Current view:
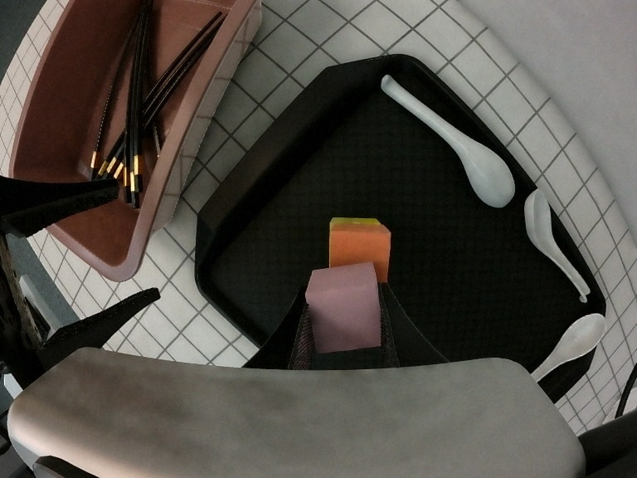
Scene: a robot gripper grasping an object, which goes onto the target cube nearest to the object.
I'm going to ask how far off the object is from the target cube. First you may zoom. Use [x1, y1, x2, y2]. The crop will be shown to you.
[250, 220, 460, 430]
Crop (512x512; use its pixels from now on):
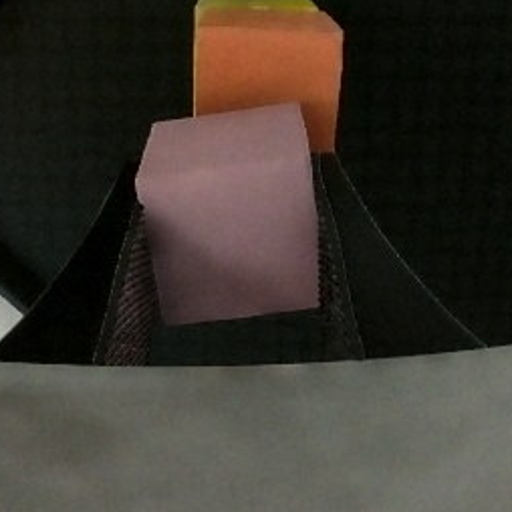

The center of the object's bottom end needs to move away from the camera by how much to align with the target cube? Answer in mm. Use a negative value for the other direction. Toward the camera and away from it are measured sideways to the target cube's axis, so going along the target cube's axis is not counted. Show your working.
Leading end at [235, 178], target cube at [267, 100]
Gap along the axis ≈ 3.7 mm
Pushed straight on, it lands at [235, 173]
Its miss has a component of 72.0 px farther from the camera
Scale that way ≈ 4.04 px/mm
Offset = 72.0 / 4.04 = 17.8 mm
So: -17.8

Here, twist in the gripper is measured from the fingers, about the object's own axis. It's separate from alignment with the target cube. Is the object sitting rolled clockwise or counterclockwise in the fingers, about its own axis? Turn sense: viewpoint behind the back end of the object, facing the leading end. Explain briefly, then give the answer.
Across its leading end, its midline runs from [164, 188] to [307, 168]
Square in the fingers, that would run from [163, 181] to [307, 175]
So it's rolled about 6° counterclockwise
So: Counterclockwise

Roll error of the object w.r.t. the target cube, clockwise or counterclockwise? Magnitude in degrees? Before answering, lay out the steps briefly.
Across its leading end, its midline runs from [164, 188] to [307, 168]
Matched to the target cube, that would run from [163, 176] to [307, 180]
So it's rolled about 11° counterclockwise
So: Counterclockwise, 11°

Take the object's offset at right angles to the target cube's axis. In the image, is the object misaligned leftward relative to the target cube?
Yes

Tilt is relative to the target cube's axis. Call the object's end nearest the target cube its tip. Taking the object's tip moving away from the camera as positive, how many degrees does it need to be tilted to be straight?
4°

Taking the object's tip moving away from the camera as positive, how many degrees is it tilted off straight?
-4°
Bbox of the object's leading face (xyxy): [151, 100, 314, 249]
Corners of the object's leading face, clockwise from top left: [151, 121], [298, 100], [314, 231], [177, 249]
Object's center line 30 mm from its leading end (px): [235, 238]
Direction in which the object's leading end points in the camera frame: [0.09, -0.23, 0.97]
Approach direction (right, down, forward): [0.10, -0.17, 0.98]
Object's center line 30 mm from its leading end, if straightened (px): [233, 229]
